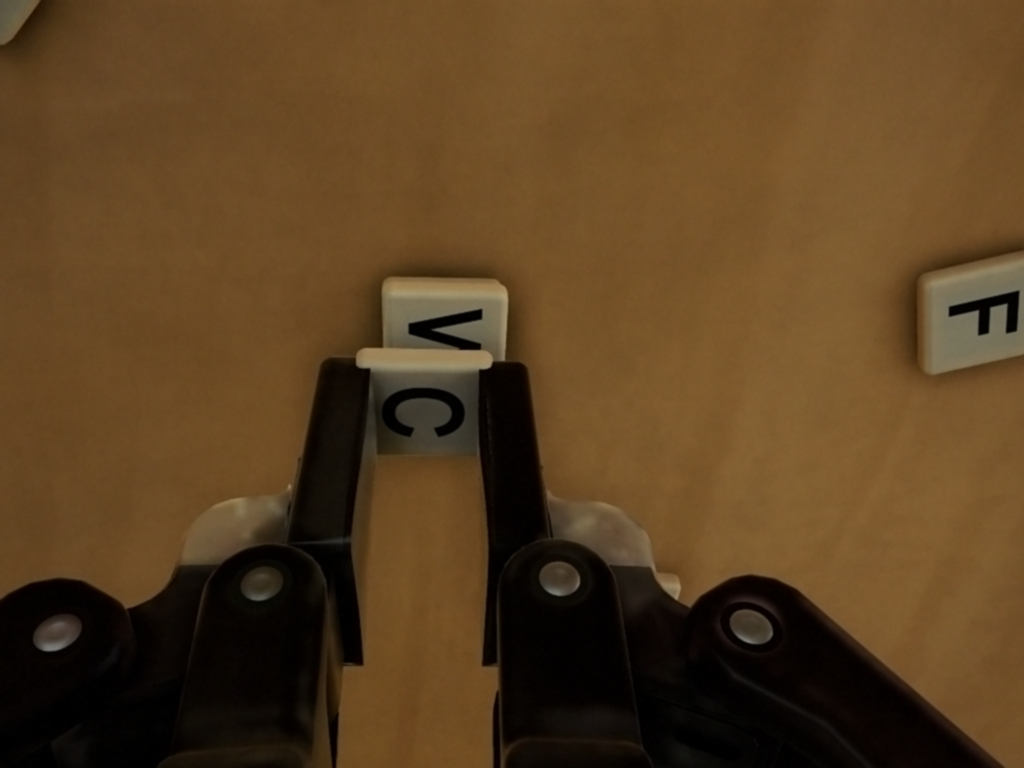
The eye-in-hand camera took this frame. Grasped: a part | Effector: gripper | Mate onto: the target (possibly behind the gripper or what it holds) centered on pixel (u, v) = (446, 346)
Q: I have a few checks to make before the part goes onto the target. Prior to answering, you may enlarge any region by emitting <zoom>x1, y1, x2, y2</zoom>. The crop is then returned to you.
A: <zoom>280, 230, 620, 570</zoom>
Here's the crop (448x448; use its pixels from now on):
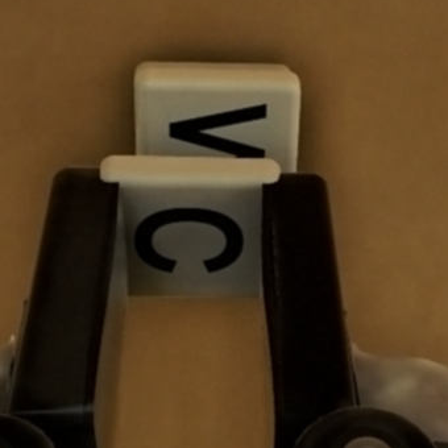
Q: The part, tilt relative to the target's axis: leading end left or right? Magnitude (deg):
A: 0.5 degrees left
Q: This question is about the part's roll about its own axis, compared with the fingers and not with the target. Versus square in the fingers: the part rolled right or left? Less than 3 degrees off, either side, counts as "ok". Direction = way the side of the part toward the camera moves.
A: ok
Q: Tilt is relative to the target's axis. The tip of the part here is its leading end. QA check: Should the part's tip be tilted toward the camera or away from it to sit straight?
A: The tip should be tilted 10.7° away from the camera.
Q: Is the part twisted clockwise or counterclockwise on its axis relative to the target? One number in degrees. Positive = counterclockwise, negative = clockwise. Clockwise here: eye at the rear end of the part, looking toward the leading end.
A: -0.7
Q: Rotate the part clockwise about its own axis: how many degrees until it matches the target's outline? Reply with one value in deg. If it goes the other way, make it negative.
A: -0.7
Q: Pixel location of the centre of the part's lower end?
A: [190, 216]
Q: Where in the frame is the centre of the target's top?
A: [218, 153]
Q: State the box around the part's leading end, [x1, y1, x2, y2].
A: [100, 150, 281, 275]
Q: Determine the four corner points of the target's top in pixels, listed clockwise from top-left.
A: [136, 81], [302, 84], [294, 220], [140, 218]
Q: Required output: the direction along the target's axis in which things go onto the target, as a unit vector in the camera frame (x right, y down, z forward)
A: [-0.05, -0.56, 0.83]
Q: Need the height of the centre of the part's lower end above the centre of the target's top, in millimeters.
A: 13.4
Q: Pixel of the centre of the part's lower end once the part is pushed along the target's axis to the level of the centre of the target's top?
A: [192, 152]
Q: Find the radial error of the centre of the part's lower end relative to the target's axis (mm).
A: 3.1
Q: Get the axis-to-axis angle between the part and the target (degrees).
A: 10.7
